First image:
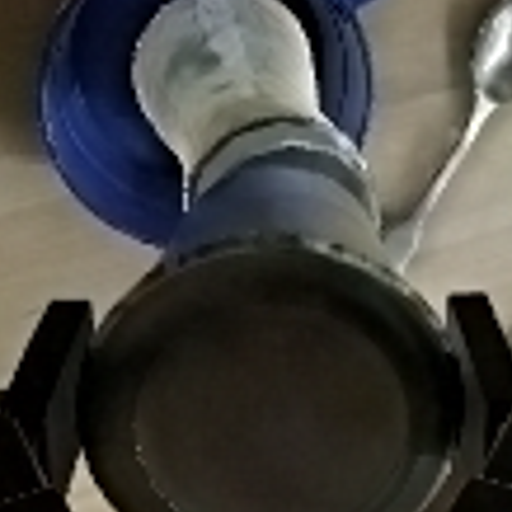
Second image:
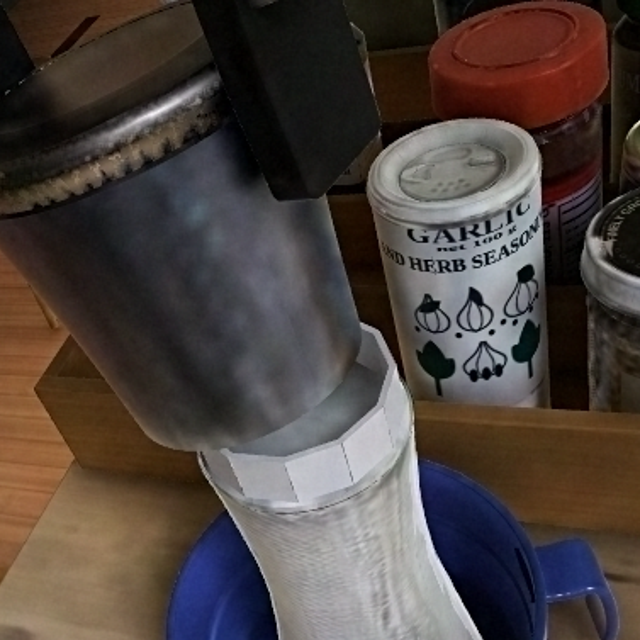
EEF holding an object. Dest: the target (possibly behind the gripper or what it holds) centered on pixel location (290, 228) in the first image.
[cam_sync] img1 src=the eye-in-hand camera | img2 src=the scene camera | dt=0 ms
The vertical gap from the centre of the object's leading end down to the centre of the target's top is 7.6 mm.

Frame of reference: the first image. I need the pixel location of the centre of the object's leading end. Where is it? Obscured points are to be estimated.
x=276, y=265

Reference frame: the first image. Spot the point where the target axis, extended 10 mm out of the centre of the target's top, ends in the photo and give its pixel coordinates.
x=297, y=246

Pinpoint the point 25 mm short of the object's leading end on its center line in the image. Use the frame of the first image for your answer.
x=275, y=317

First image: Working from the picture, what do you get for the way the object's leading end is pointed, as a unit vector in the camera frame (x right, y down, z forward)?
[-0.05, -0.30, 0.95]

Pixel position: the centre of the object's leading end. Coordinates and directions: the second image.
x=246, y=368

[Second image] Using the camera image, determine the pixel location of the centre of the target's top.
x=288, y=380

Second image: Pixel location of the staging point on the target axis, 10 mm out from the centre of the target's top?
x=276, y=345

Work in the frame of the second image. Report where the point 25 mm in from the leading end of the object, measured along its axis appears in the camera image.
x=195, y=263

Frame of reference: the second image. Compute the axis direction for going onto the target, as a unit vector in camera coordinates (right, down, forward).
[0.28, 0.68, 0.67]

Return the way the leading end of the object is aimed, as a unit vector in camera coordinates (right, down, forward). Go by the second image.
[0.39, 0.74, 0.54]

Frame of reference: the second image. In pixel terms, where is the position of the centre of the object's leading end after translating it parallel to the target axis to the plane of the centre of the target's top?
x=256, y=394

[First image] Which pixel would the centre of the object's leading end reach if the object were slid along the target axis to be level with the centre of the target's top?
x=271, y=251

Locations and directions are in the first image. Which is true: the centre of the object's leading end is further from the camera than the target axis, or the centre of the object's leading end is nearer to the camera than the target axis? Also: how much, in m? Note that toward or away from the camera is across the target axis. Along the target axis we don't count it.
further, 0.0038 m

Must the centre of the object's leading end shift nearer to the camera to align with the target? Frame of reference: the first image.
yes

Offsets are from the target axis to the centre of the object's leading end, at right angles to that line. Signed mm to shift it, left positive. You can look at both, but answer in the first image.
-6.0 mm

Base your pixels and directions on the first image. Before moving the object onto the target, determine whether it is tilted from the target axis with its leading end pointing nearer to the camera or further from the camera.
further

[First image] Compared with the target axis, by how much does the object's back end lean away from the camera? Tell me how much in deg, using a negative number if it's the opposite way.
-6

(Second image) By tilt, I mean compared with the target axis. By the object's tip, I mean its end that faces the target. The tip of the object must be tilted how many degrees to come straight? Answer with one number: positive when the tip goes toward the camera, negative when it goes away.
-9°

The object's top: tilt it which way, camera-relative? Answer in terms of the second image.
Toward the camera.
